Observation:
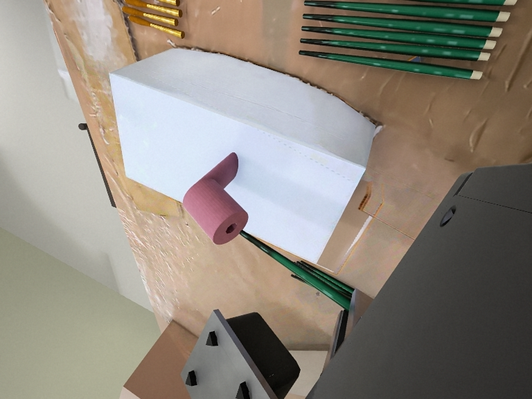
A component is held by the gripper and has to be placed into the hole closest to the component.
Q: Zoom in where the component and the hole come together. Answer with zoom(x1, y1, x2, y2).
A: zoom(180, 190, 280, 290)
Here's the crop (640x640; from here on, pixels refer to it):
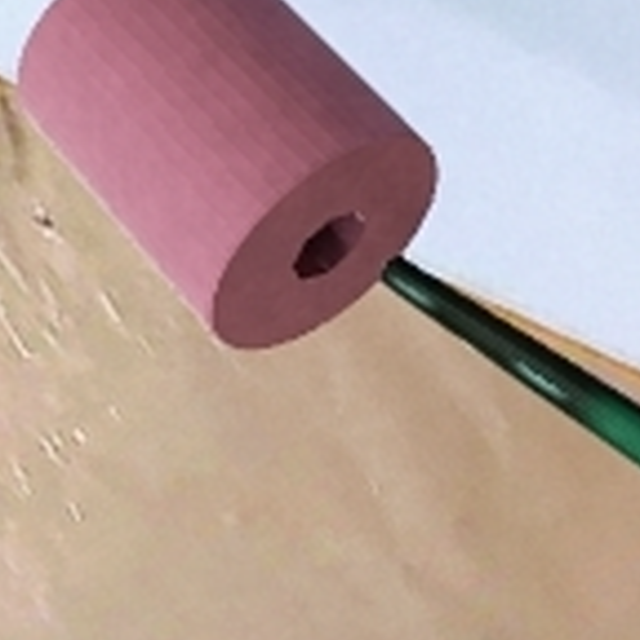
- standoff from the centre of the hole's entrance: 4.4 mm
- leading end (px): (382, 264)
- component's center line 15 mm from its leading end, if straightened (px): (477, 365)
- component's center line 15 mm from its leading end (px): (502, 344)
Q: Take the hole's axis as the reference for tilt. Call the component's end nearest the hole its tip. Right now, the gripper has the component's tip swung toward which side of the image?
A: Left
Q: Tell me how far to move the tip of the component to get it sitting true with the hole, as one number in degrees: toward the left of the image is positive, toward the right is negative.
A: -12°
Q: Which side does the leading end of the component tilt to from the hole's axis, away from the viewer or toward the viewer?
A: toward
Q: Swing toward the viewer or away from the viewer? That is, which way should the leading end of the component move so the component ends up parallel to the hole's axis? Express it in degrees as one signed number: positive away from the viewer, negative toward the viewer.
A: 6
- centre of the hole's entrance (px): (329, 246)
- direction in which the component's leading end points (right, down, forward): [-0.82, -0.49, 0.30]
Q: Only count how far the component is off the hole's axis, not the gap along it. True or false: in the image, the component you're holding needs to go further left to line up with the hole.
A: True
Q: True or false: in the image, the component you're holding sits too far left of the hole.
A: False
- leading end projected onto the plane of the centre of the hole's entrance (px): (355, 235)
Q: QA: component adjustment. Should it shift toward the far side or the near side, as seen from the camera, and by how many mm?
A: Near side, 2.3 mm
